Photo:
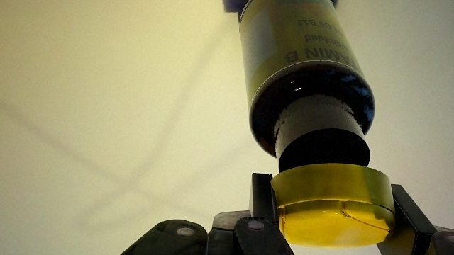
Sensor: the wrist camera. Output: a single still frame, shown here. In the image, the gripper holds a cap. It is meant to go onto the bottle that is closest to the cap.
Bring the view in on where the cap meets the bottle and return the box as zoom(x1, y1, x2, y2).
zoom(190, 35, 410, 255)
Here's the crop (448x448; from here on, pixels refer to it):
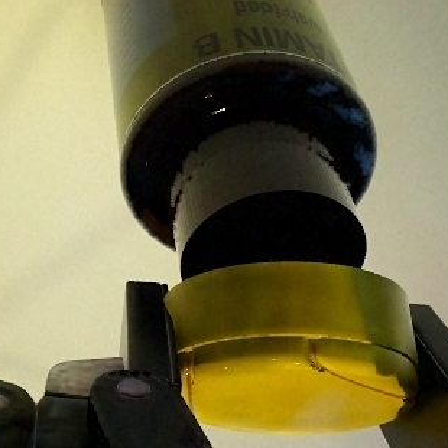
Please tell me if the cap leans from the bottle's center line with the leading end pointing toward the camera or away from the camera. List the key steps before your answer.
If it were straight, the cap would be seen about 49° from end-on
It's seen about 70° from end-on
Its tail end leans 70 - 49 = 21° away from the camera, so its leading end points toward the camera
So: Toward
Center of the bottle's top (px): (272, 260)
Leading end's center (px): (282, 306)
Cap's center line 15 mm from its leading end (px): (286, 396)
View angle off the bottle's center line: 46 degrees
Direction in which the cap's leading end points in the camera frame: [0.06, -0.89, 0.45]
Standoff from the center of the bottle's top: 10.5 mm
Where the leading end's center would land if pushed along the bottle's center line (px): (270, 262)
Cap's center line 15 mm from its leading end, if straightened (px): (301, 379)
